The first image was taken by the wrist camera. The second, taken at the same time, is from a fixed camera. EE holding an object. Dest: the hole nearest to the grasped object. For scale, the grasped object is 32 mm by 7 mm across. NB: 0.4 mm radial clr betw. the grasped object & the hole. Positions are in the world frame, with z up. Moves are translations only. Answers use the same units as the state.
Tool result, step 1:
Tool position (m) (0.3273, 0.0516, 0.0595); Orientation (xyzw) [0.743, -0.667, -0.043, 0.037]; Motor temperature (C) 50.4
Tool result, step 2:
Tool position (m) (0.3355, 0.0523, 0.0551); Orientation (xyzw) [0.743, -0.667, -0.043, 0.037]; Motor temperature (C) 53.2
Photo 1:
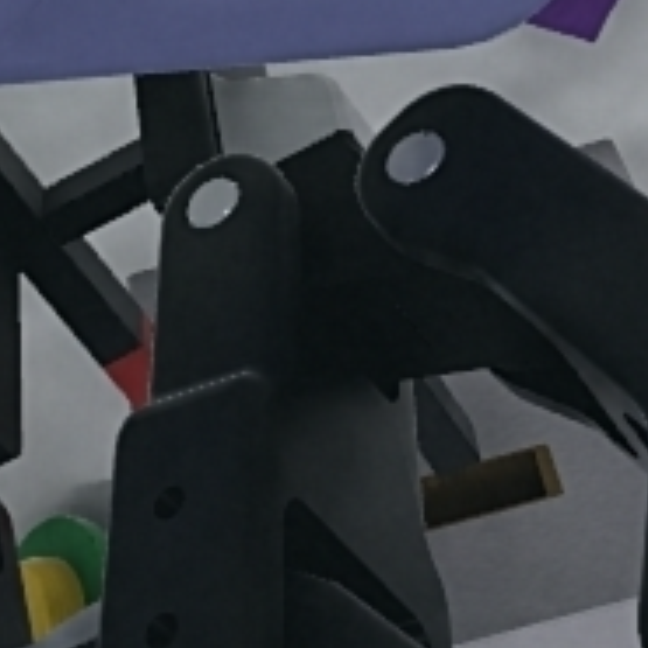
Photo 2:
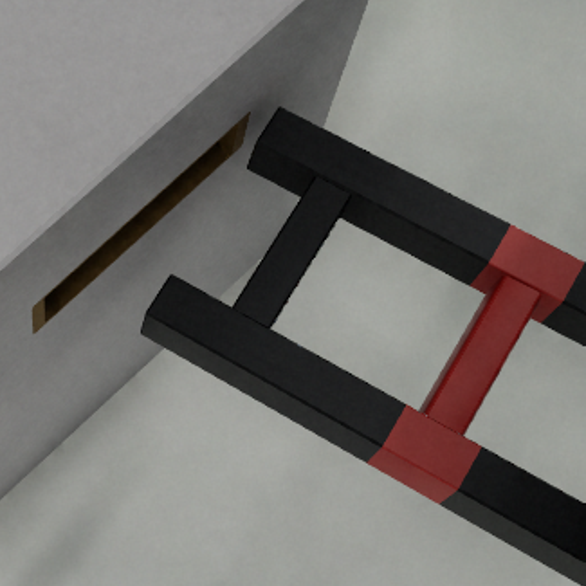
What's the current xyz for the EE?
(0.3355, 0.0523, 0.0551)
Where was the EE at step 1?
(0.3273, 0.0516, 0.0595)
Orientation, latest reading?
[0.743, -0.667, -0.043, 0.037]
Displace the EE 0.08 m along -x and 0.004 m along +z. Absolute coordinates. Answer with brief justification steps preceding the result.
Now at (0.3355, 0.0523, 0.0551)
Move by (-0.0800, 0.0000, 0.0040)
x: 0.3355 - 0.0800 = 0.2555
y: 0.0523 + 0.0000 = 0.0523
z: 0.0551 + 0.0040 = 0.0591
=> (0.2555, 0.0523, 0.0591)
